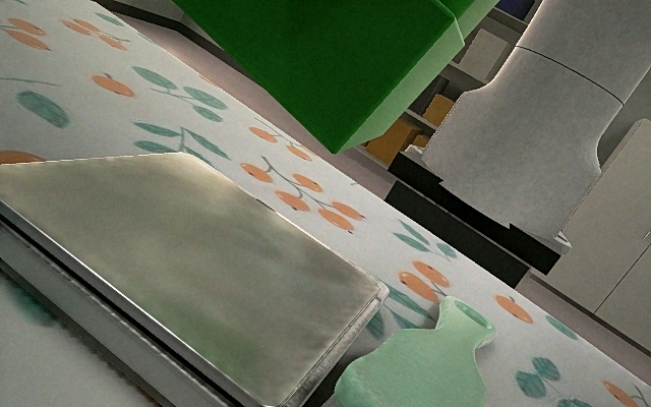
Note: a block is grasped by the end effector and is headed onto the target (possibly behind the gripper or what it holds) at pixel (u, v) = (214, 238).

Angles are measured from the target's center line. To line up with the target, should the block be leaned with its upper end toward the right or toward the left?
Its upper end should be leaned toward the left.

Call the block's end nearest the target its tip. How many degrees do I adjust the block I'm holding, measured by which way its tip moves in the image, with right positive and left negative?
11.5°

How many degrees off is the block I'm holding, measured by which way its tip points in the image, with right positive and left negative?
-11.5°

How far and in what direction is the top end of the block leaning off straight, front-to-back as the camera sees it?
4.6° toward the camera

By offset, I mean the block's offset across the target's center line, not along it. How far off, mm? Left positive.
4.7 mm

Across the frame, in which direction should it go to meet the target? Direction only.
right

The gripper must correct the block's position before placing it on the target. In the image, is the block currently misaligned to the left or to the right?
To the left
